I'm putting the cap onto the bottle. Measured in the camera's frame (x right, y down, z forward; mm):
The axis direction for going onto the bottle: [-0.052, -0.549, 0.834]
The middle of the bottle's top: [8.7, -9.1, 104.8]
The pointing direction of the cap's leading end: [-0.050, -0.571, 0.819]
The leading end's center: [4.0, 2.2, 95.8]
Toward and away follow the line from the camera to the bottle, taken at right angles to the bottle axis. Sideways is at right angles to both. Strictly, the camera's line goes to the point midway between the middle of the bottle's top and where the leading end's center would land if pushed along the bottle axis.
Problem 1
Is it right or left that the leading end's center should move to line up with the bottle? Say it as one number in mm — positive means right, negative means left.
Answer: 6
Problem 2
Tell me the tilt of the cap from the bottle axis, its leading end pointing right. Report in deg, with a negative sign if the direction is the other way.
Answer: 0
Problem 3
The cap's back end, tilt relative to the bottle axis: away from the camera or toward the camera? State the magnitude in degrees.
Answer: Away, 1°
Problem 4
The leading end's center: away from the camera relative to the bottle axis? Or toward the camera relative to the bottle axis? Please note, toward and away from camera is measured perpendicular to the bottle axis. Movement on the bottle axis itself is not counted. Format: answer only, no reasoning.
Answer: Away
